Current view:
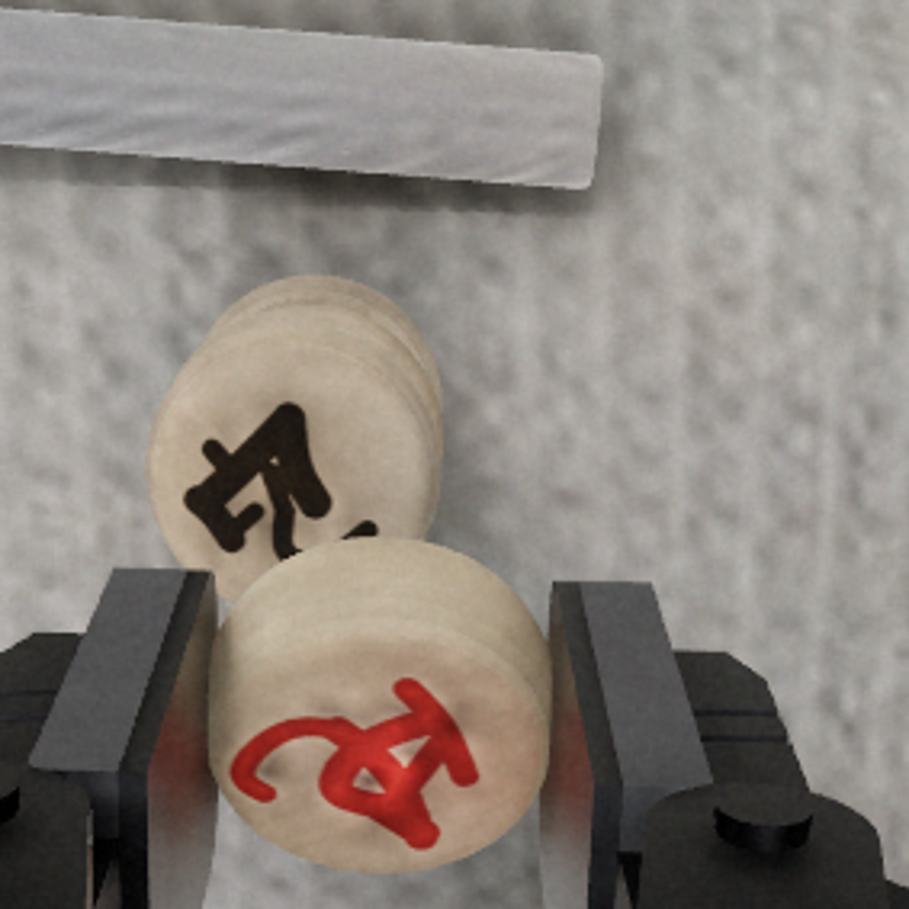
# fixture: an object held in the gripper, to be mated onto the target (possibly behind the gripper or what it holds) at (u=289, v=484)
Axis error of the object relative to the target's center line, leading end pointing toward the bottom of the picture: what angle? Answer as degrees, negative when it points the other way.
-25
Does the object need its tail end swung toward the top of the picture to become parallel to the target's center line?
Yes
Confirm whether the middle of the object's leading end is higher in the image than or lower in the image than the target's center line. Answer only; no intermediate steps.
Lower
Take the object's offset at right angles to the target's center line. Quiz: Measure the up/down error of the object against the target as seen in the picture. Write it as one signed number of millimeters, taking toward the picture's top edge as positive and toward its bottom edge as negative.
-6.9 mm
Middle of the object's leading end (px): x=382, y=657
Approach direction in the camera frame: [0.01, -0.27, 0.96]
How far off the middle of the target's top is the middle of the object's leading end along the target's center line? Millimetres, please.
Unclear when looking along the axis: roughly 14 to 34 mm. A look from the side would settle it.
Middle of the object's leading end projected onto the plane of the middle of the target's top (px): x=394, y=564
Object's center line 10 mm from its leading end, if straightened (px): x=377, y=697
